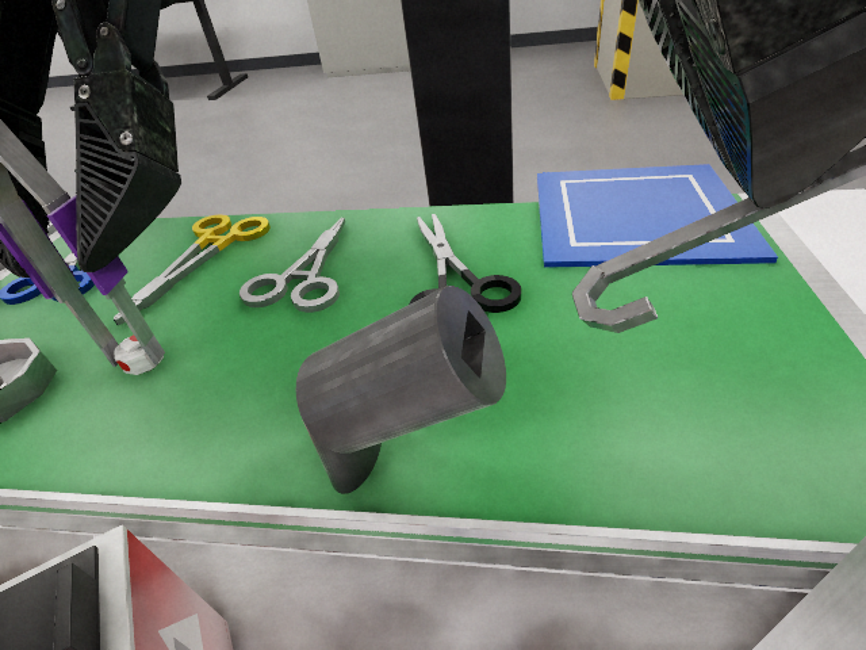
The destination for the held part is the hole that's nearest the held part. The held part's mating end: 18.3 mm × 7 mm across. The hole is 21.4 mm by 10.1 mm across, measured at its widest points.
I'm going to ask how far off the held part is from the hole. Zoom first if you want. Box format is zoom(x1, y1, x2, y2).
zoom(346, 80, 866, 600)
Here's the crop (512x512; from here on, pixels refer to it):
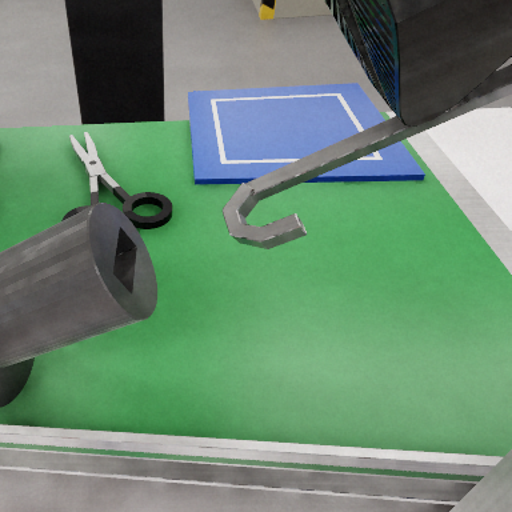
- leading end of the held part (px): [229, 226]
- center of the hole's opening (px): [125, 259]
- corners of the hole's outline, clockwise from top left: [119, 225], [137, 246], [132, 294], [112, 273]
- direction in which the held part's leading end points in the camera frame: [-0.79, 0.37, 0.48]
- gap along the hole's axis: 32.2 mm
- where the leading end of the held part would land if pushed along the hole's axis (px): [132, 266]

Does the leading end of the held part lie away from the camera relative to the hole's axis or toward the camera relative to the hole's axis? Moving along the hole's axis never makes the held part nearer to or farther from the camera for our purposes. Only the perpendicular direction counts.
away

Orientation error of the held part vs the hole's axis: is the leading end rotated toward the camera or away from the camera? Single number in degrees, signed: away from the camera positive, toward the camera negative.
0

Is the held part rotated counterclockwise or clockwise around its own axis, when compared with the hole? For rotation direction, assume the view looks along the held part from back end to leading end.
counterclockwise

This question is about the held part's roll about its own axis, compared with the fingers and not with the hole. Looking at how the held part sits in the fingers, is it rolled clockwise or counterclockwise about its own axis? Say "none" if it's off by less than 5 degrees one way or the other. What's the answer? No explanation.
counterclockwise
